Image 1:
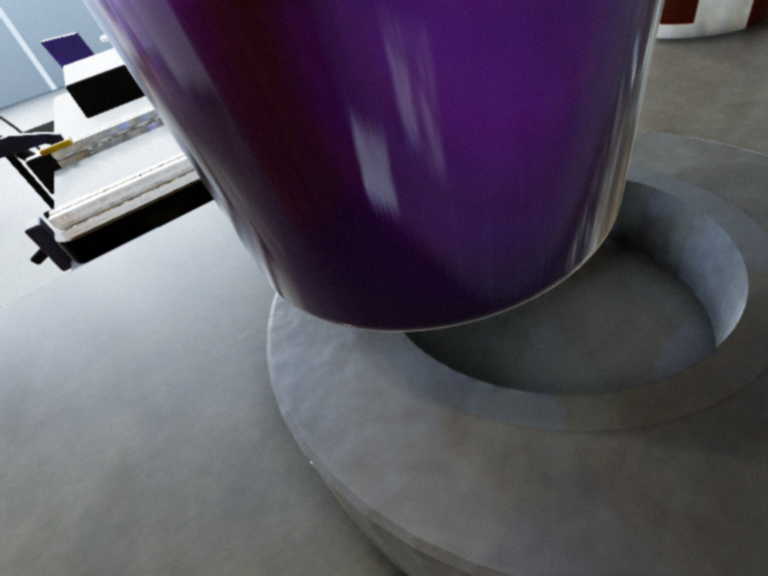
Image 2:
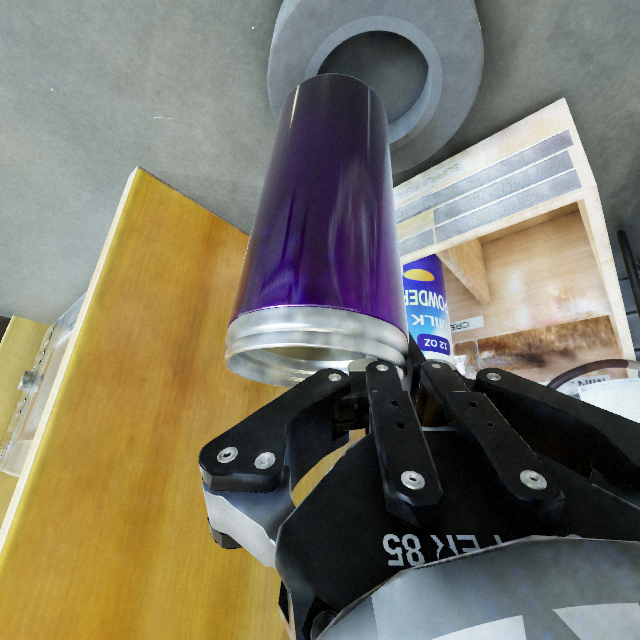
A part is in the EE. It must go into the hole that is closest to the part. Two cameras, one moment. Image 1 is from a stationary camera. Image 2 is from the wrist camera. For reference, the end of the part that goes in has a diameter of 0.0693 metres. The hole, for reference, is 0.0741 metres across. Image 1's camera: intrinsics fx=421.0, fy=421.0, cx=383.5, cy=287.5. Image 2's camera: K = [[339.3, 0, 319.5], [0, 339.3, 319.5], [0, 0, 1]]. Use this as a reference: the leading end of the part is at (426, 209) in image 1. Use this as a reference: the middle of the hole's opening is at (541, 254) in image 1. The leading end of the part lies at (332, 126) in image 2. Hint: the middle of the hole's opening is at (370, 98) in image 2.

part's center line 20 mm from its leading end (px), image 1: (406, 110)
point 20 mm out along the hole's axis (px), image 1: (543, 175)
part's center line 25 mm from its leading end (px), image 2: (330, 155)
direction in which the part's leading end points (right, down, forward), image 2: [0.07, -0.92, 0.38]
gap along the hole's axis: 19.7 mm
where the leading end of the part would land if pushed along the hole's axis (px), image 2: (333, 106)
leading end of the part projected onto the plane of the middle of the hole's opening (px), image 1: (439, 281)
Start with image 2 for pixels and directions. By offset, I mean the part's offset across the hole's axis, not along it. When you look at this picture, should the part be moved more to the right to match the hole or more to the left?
right
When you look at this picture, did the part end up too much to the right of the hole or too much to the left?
left
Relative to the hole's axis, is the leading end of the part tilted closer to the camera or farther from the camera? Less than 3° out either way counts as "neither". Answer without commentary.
neither
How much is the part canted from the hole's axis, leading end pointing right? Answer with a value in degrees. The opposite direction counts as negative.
1.1
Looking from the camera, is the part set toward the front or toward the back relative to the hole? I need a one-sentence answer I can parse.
It is set toward the back.
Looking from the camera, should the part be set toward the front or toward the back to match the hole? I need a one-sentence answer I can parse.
It should be set toward the front.
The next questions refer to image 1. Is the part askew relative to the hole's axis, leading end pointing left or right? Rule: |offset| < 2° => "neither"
neither
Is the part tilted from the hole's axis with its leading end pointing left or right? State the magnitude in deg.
1.0° right
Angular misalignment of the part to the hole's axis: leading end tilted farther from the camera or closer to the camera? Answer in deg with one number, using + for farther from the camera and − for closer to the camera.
1.1
